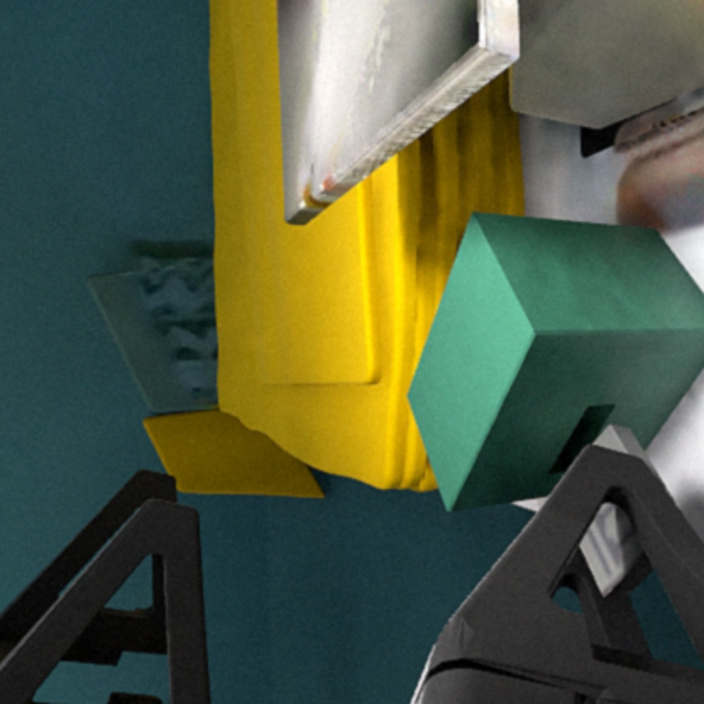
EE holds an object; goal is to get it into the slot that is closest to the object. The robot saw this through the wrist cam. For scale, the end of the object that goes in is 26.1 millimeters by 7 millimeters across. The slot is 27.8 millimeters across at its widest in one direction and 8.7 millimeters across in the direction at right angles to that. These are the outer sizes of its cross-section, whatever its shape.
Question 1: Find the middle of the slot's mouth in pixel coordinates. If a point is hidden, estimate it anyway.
(580, 440)
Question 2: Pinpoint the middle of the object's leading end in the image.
(590, 458)
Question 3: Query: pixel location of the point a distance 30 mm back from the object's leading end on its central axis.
(639, 556)
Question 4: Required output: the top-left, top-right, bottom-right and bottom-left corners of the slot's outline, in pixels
(587, 406), (616, 404), (574, 470), (547, 474)
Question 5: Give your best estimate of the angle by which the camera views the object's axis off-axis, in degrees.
56.8 degrees
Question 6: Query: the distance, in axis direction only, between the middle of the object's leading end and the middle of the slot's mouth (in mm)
4.4 mm
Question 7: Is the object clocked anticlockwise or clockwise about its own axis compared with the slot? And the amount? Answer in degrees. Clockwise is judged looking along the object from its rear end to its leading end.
Clockwise, 15.6 degrees
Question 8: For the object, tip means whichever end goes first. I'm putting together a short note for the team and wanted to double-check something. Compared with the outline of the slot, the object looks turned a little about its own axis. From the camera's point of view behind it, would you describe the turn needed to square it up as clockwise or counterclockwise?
Counterclockwise
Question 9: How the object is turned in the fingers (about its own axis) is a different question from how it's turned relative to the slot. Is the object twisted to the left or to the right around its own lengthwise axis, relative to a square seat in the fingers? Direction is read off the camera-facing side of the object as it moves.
Right
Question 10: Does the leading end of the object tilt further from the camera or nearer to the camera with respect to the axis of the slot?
Further
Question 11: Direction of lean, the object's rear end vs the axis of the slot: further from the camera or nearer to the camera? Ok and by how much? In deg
Nearer, 5.9 degrees
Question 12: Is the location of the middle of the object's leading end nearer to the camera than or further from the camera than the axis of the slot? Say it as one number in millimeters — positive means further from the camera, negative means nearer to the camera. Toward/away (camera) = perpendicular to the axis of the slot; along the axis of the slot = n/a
2.8
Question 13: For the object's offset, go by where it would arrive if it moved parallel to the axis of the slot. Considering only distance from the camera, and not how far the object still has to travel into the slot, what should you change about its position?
Move it closer to the camera
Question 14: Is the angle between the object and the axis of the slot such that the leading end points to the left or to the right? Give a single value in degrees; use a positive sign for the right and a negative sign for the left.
0.3
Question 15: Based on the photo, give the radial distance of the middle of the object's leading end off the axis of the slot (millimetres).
2.8 mm
